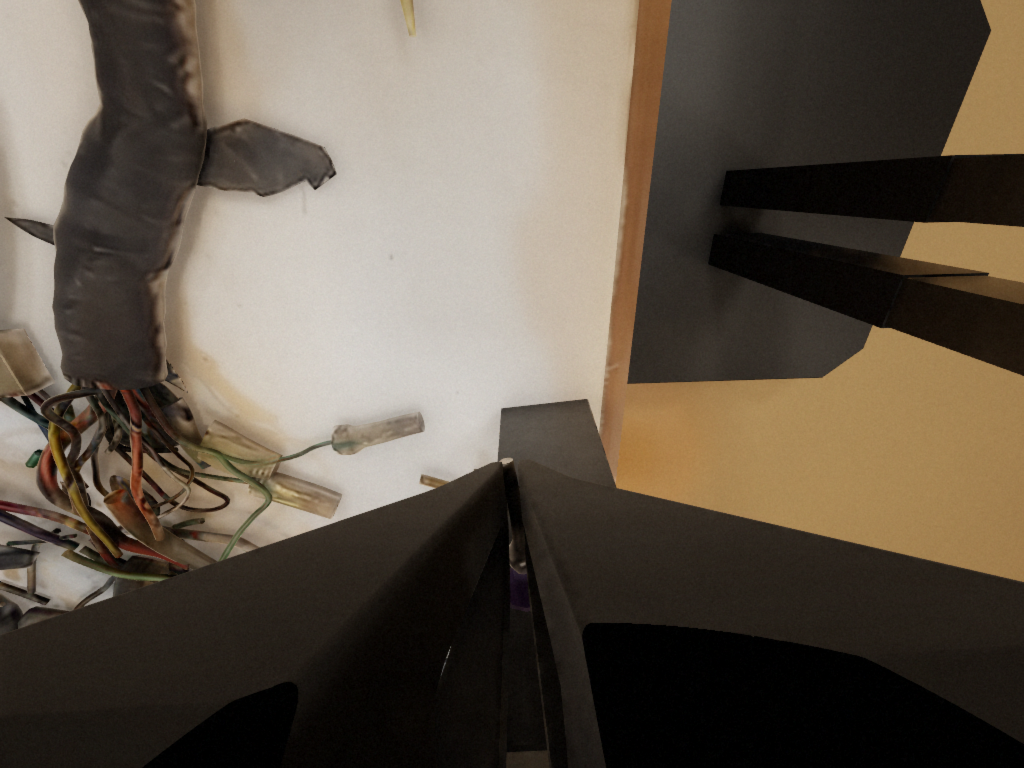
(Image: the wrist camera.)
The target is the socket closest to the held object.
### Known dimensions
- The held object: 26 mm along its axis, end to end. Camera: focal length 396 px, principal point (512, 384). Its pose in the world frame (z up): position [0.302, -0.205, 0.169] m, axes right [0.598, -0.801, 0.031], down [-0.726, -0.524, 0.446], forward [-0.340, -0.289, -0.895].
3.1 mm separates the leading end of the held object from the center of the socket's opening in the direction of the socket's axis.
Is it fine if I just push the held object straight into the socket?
Not yet. Swing the held object's tail end 14.8 deg nearer to the camera, pivoting on its leading end. Shift the held object 2.0 mm nearer to the camera. Then slide it straight in.
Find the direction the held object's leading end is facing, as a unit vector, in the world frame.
[-0.67, -0.70, 0.25]
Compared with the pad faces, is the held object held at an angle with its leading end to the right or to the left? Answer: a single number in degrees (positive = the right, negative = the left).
+5.0
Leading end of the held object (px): (523, 568)
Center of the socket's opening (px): (526, 585)
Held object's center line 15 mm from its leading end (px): (512, 509)
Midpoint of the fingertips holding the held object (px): (513, 489)
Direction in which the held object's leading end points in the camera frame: [0.17, 0.96, 0.20]
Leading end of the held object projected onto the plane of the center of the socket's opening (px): (525, 577)
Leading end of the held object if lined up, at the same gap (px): (525, 576)
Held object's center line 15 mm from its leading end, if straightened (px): (515, 520)
